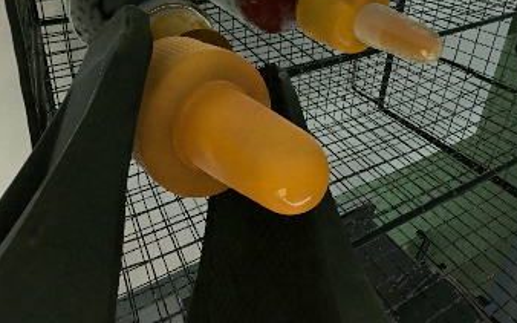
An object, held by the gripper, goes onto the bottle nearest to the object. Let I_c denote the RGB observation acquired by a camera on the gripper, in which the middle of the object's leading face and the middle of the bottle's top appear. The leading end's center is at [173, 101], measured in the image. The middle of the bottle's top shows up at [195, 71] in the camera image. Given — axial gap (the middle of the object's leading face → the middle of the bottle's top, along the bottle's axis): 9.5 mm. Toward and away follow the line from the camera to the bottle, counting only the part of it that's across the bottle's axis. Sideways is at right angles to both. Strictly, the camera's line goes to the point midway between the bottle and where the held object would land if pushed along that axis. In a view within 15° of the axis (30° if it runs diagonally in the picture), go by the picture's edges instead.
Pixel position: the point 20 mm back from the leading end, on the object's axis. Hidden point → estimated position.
[212, 127]
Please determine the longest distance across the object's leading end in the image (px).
134 px
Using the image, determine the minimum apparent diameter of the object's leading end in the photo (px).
116 px
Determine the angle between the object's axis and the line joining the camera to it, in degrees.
27°
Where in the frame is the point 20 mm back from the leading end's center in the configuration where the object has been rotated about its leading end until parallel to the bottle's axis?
[209, 153]
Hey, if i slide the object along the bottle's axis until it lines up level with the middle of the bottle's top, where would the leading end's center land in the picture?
[161, 82]
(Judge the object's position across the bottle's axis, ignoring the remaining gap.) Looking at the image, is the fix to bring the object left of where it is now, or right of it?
The fix is to bring it right.
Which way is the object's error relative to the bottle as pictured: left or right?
Left
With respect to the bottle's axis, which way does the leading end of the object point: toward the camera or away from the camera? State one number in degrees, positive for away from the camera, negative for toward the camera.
12
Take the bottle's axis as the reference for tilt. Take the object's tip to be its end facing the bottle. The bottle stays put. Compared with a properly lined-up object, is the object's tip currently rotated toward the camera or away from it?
The tip is rotated 12° away from the camera.
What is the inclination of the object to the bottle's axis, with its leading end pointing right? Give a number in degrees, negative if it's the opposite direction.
-10
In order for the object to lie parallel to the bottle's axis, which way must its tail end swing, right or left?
Left
